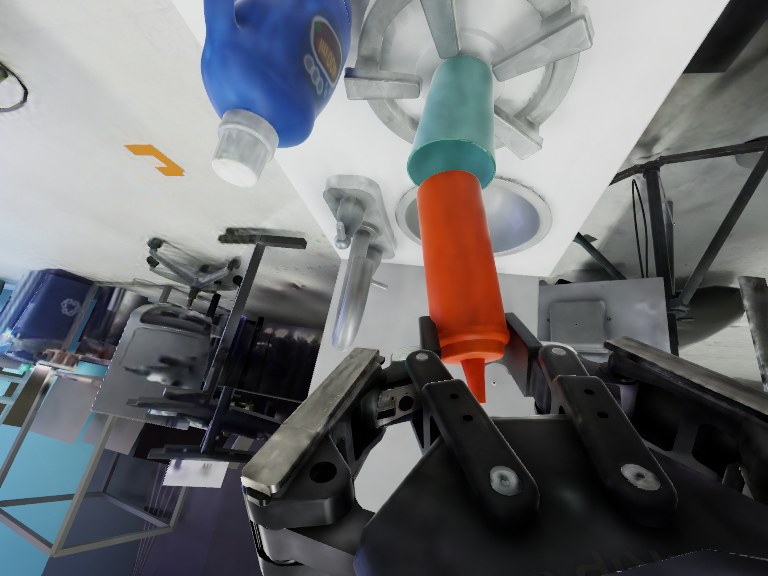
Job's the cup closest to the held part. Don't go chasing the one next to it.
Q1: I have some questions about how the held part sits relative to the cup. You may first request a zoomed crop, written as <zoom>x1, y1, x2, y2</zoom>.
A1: <zoom>350, 60, 700, 410</zoom>
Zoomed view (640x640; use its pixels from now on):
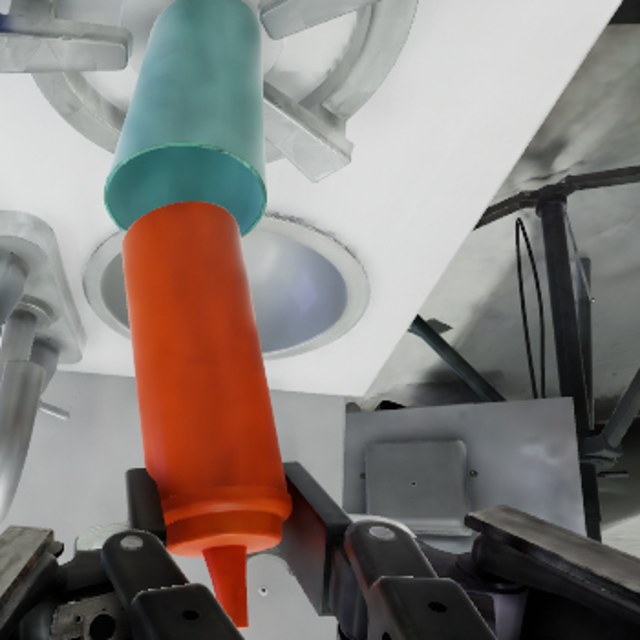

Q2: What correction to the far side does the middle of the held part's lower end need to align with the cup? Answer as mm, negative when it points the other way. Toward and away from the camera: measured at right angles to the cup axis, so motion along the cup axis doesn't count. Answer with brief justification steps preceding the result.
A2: Leading end at [179, 239], cup at [182, 203]
Gap along the axis ≈ 11.0 mm
Pushed straight in, it lands at [183, 210]
Its miss has a component of 6.4 px to the far side
Scale that way ≈ 2.18 px/mm
Offset = 6.4 / 2.18 = 2.9 mm
Answer: -2.9

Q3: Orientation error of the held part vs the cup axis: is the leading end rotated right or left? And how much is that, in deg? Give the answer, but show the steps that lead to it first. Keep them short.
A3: Leading end at [179, 239]
50 mm back along its center line: [200, 389]
If it were straight, that would be at [157, 391]
The difference has a component of 42.0 px right
At about 3.72 px/mm, that's 42.0 / 3.72 = 11.3 mm
Its rear end leans asin(11.3 / 50) = 13° that way, so its leading end points left
Answer: 13° left

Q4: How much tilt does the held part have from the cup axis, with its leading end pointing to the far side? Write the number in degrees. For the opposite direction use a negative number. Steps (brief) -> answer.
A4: If it were straight, the held part would be seen about 54° from end-on
It's seen about 52° from end-on
Its rear end leans 54 - 52 = 2° to the near side, so its leading end points to the far side
Answer: 2
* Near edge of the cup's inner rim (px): [190, 146]
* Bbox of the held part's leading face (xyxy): [121, 198, 238, 274]
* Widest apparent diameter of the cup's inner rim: 155 px
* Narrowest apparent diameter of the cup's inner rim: 103 px
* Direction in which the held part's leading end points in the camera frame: [-0.04, -0.92, 0.40]
